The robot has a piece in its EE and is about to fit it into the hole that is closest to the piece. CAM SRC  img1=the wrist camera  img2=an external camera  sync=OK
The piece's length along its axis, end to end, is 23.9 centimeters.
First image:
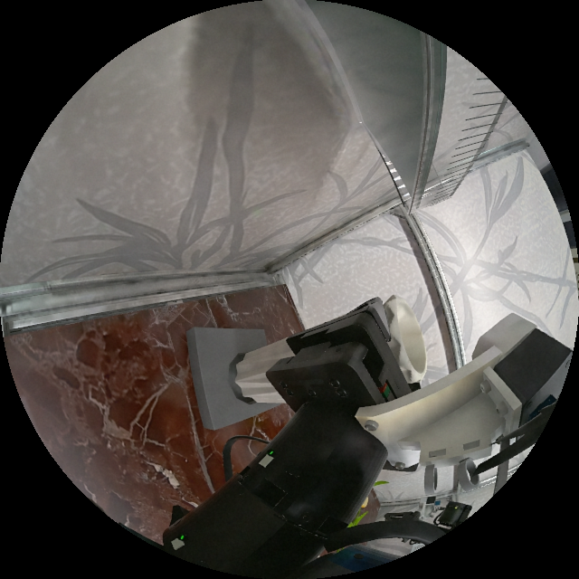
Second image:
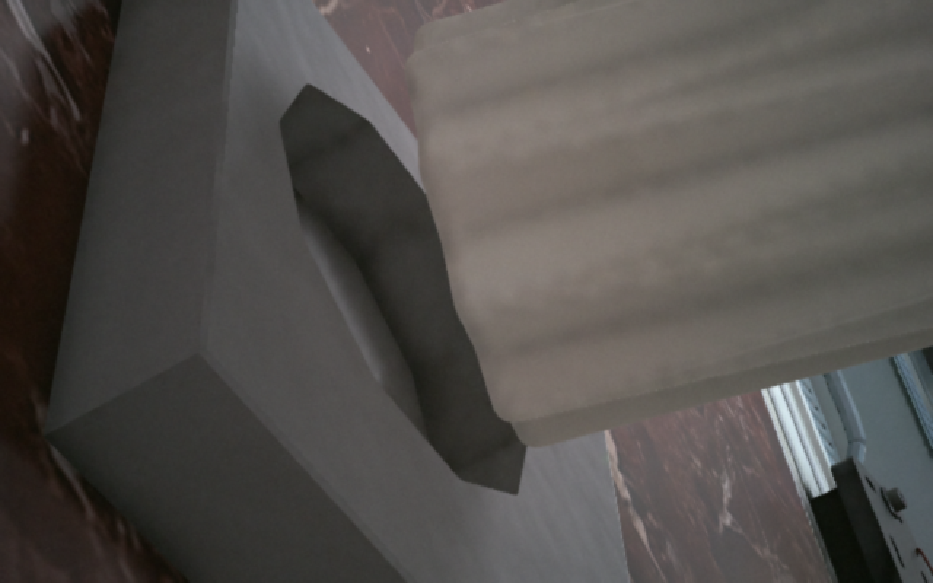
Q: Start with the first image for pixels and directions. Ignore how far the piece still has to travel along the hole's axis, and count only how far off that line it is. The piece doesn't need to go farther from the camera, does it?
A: No, it doesn't.

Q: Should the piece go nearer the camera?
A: Yes

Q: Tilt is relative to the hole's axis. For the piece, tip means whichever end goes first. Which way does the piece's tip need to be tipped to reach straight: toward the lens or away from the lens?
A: Toward the lens, by 15°.

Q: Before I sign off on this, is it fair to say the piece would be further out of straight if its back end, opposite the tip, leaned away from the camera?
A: No
